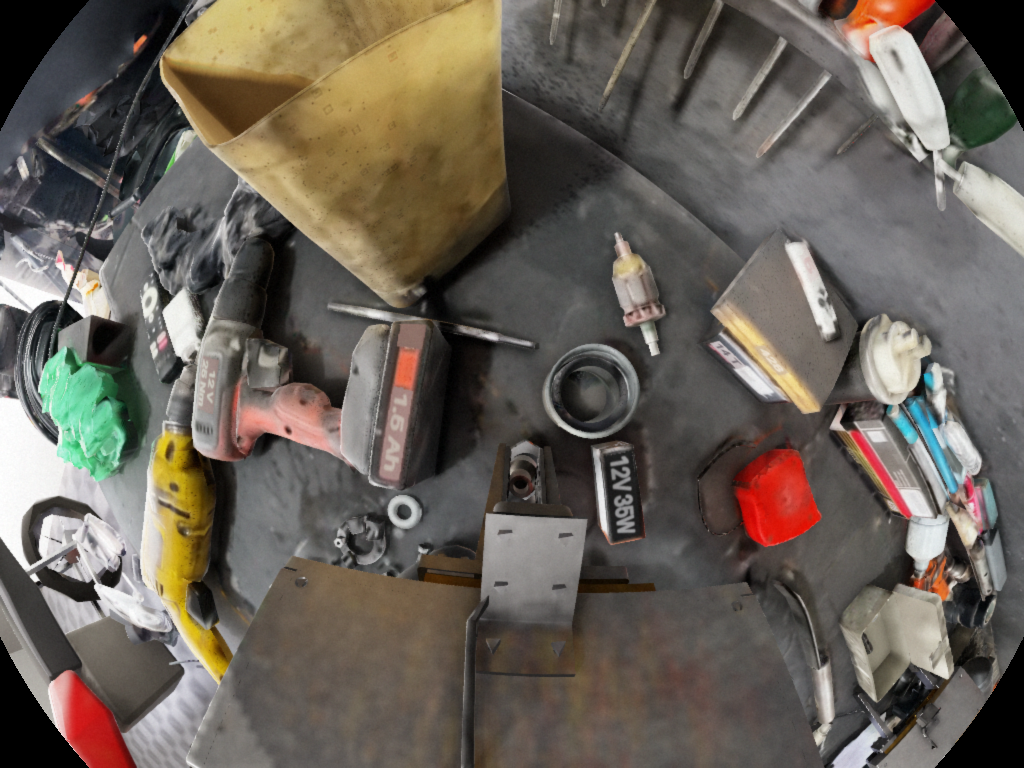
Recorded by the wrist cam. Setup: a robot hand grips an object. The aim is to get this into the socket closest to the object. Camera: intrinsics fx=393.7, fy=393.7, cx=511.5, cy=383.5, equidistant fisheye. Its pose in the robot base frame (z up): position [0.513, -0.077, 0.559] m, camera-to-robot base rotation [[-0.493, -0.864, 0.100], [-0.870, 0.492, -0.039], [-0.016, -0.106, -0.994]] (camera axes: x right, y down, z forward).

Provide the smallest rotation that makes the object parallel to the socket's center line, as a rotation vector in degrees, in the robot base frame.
[4, 4, 0]
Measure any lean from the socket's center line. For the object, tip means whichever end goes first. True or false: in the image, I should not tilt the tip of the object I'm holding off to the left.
False
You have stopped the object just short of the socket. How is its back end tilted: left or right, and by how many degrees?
Left, 2°
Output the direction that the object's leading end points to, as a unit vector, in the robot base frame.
[0.07, -0.07, -1.00]
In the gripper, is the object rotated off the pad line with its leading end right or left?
right
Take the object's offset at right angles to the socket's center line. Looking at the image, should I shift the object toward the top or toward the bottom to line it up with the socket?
Shift it toward the bottom of the image.
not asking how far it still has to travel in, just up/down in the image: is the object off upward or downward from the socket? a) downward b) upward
b
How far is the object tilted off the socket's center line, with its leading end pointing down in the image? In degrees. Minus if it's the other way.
-5
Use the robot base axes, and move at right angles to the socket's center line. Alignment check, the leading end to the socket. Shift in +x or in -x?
-x
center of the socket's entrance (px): [525, 470]
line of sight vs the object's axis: 12 degrees
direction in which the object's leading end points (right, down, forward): [0.05, 0.01, 1.00]
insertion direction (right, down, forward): [0.02, 0.11, 0.99]
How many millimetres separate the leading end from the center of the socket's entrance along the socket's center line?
Hard to tell when looking along the axis: about 0 to 23 mm. A look from the side would help.
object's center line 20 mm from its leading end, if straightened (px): [522, 473]
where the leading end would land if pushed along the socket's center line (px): [522, 468]
